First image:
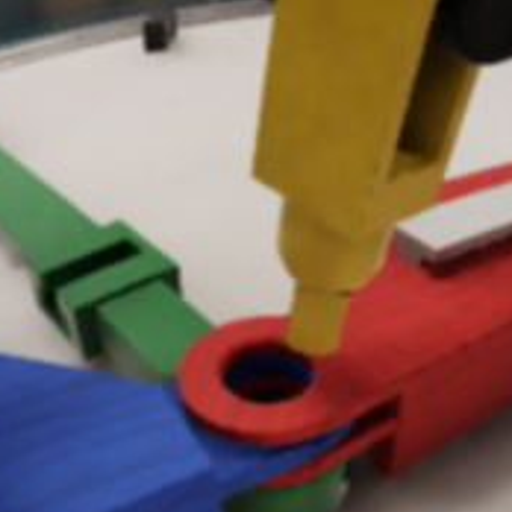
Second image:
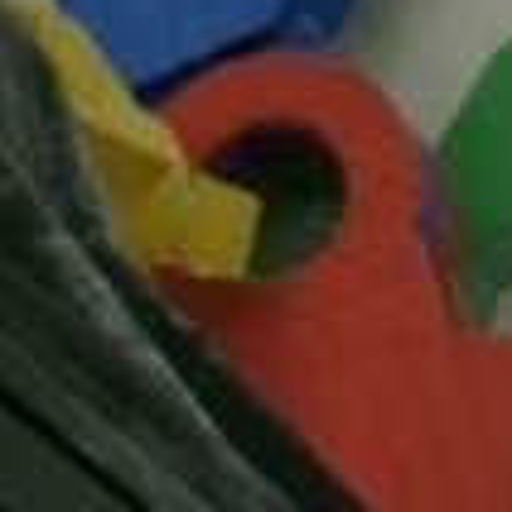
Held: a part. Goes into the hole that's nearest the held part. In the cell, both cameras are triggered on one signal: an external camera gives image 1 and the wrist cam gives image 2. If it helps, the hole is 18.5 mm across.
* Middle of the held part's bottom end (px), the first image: (311, 332)
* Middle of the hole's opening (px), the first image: (267, 368)
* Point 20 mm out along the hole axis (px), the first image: (266, 285)
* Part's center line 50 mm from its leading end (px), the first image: (367, 87)
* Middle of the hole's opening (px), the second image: (264, 195)
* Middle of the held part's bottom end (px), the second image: (202, 234)
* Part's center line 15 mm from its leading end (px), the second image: (132, 204)
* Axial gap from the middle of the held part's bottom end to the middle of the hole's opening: 10.3 mm
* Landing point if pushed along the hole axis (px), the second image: (238, 264)
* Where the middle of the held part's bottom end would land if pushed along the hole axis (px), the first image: (310, 373)
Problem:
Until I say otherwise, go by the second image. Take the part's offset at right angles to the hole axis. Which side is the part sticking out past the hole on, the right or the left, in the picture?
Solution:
left
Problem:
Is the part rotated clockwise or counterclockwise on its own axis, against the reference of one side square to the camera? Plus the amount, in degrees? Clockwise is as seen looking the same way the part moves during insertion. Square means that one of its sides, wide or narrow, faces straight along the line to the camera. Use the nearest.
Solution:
Counterclockwise, 9 deg
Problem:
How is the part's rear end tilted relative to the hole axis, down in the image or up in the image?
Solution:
Down
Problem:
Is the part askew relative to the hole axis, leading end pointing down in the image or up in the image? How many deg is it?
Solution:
Up, 6 deg
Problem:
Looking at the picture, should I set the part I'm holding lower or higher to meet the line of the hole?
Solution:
higher
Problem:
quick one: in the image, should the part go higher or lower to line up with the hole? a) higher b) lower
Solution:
a
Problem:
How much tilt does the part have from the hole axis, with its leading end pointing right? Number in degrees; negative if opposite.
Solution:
6
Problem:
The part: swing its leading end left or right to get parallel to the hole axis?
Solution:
Left
